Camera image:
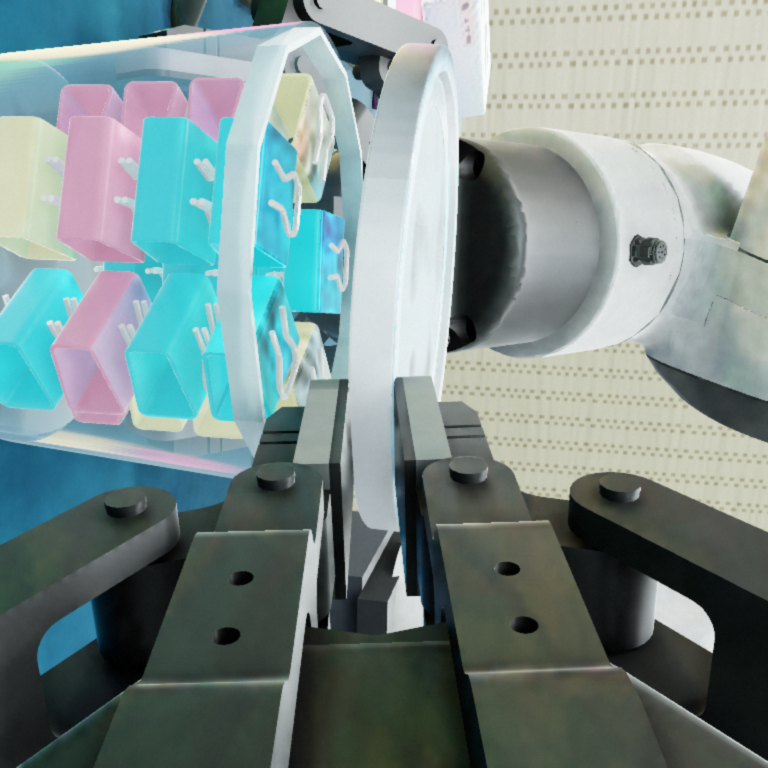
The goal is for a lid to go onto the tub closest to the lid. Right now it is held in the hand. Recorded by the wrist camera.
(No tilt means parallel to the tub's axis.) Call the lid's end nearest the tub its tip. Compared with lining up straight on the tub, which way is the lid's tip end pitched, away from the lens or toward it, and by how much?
Toward the lens, 2°

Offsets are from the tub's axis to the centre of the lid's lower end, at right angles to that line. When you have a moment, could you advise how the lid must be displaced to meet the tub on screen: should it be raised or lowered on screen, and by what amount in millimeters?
Raised, 6 mm

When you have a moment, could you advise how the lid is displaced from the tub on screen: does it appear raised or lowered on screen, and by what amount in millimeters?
Lowered, 6 mm

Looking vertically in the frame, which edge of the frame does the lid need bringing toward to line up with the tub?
The top edge

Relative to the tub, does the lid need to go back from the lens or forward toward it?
Forward toward the lens, 6 mm.

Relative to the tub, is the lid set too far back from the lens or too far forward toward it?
Too far back from the lens, 6 mm.

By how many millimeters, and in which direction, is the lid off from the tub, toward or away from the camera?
6 mm away from the camera

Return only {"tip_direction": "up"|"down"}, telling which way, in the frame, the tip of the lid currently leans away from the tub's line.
{"tip_direction": "up"}
